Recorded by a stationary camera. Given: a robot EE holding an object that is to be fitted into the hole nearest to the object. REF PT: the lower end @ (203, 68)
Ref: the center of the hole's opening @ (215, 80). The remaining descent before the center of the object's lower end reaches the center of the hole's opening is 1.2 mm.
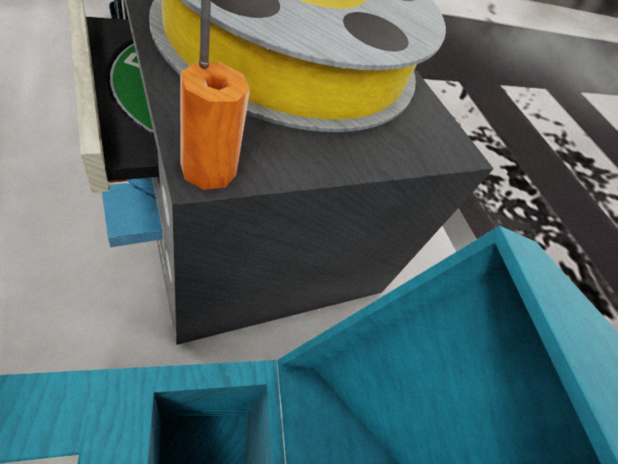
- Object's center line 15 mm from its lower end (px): (205, 22)
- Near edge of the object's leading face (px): (203, 70)
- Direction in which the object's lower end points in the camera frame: [-0.22, 0.68, 0.70]
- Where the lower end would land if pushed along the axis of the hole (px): (203, 71)
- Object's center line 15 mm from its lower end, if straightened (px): (206, 25)

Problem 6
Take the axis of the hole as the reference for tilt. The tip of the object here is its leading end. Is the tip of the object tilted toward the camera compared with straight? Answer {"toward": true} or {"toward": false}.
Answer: {"toward": true}

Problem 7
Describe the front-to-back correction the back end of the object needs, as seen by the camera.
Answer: Leaning toward the camera

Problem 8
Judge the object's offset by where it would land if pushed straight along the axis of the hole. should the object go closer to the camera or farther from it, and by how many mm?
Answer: closer to the camera, 4 mm

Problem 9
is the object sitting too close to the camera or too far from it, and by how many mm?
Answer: too far from the camera, 4 mm
